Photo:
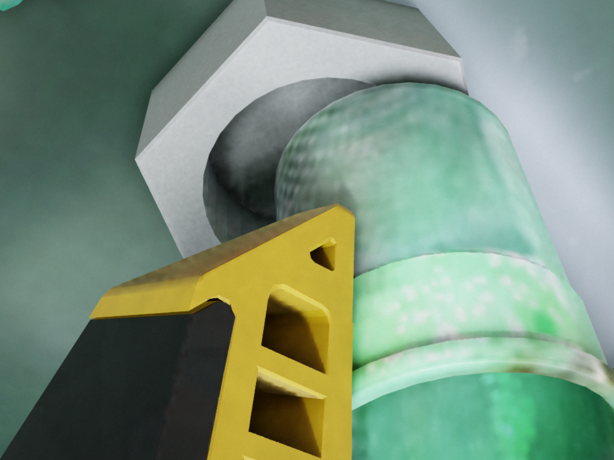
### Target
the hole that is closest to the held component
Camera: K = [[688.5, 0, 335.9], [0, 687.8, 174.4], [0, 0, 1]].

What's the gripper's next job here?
Tilt the held component's tail end 6° to the right and 8° nearer to the camera, pivoting on its leading end. Move the held component 16.6 mm to the left. Then slide it straight in.
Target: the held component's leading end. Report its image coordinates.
(394, 183)
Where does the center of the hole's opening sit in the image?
(324, 190)
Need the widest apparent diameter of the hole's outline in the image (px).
240
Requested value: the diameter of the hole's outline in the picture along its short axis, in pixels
205
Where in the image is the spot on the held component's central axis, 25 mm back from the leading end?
(412, 259)
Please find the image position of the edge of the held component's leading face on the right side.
(514, 152)
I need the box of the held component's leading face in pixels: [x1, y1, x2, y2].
[274, 79, 513, 266]
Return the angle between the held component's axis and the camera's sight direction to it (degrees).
41
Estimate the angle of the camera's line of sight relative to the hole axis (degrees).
31
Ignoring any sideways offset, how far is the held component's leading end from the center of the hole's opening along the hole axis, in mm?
6.4 mm
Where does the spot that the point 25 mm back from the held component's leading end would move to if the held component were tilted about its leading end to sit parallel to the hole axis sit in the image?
(420, 243)
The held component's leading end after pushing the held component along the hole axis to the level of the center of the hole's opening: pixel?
(389, 170)
